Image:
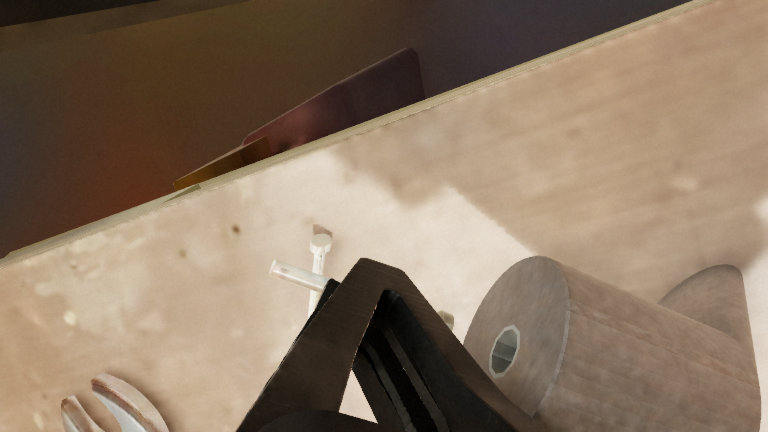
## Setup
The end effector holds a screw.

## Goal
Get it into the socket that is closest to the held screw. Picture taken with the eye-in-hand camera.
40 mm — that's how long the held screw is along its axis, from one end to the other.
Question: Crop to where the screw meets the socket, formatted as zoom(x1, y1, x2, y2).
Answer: zoom(440, 280, 570, 410)
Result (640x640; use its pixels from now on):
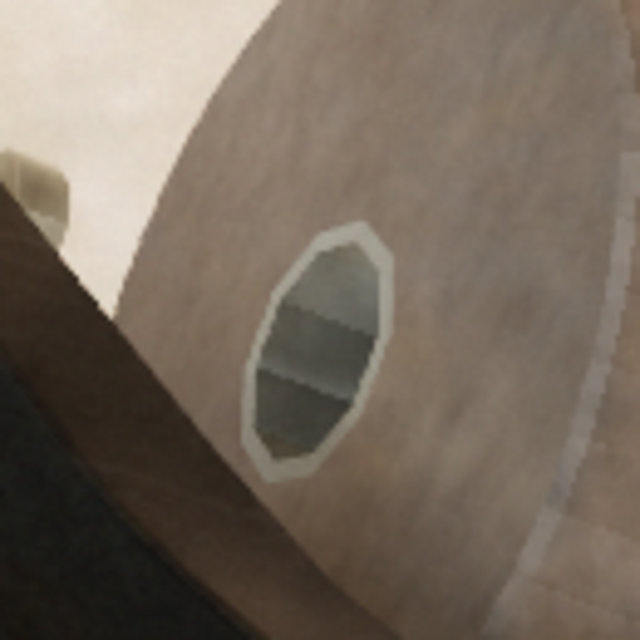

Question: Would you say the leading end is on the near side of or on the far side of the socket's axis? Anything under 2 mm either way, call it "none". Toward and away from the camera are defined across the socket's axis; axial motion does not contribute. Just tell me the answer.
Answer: Far side

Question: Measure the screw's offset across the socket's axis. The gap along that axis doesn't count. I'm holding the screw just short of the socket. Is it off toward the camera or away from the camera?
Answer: It's off away from the camera.

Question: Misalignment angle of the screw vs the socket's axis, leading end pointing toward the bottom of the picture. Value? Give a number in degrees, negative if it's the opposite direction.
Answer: -2
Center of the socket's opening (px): (315, 351)
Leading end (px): (38, 238)
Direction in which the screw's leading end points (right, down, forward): [0.91, 0.35, 0.25]
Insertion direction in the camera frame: [0.89, 0.37, 0.25]
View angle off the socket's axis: 63°
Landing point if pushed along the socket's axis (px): (262, 323)
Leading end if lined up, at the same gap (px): (84, 262)
